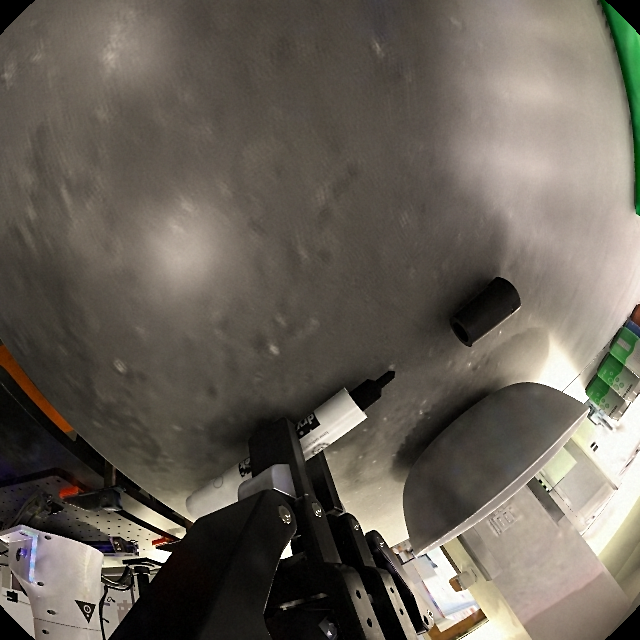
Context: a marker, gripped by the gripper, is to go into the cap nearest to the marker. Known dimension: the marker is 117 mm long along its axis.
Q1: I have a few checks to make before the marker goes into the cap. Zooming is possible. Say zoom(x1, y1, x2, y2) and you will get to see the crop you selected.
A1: zoom(310, 250, 510, 450)
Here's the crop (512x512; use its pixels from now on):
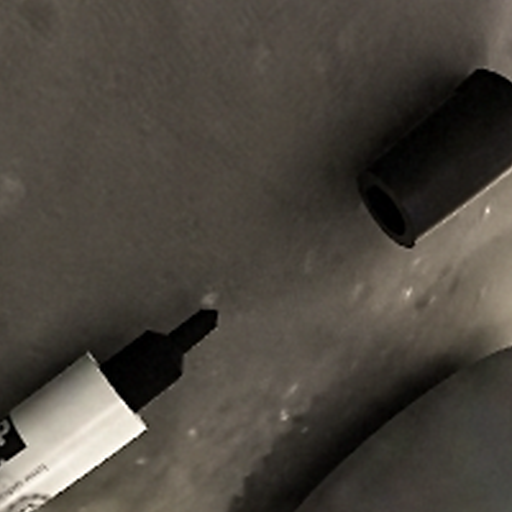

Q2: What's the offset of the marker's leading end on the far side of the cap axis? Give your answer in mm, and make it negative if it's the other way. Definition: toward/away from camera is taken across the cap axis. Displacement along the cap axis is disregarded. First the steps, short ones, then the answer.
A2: Leading end at (218, 310), cap at (385, 209)
Gap along the axis ≈ 34.2 mm
Pushed straight in, it lands at (378, 193)
Its miss has a component of 3.6 px closer to the camera
Scale that way ≈ 2.03 px/mm
Offset = 3.6 / 2.03 = 1.8 mm
Final answer: -1.8

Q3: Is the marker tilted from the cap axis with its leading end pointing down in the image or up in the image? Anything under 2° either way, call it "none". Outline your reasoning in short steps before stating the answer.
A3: Leading end at (218, 310)
30 mm back along its center line: (73, 423)
If it were straight, that would be at (65, 411)
The difference has a component of 14.7 px down in the image
At about 6.05 px/mm, that's 14.7 / 6.05 = 2.4 mm
Its tail end leans asin(2.4 / 30) = 5° that way, so its leading end points up in the image
Final answer: up

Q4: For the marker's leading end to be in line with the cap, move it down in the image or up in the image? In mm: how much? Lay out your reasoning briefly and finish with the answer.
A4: Leading end at (218, 310), cap at (385, 209)
Gap along the axis ≈ 34.2 mm
Pushed straight in, it lands at (378, 193)
Its miss has a component of 17.4 px up in the image
Scale that way ≈ 5.77 px/mm
Offset = 17.4 / 5.77 = 3.0 mm
Final answer: 3.0 mm down
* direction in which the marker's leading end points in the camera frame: [0.79, -0.61, 0.03]
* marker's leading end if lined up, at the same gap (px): (227, 326)
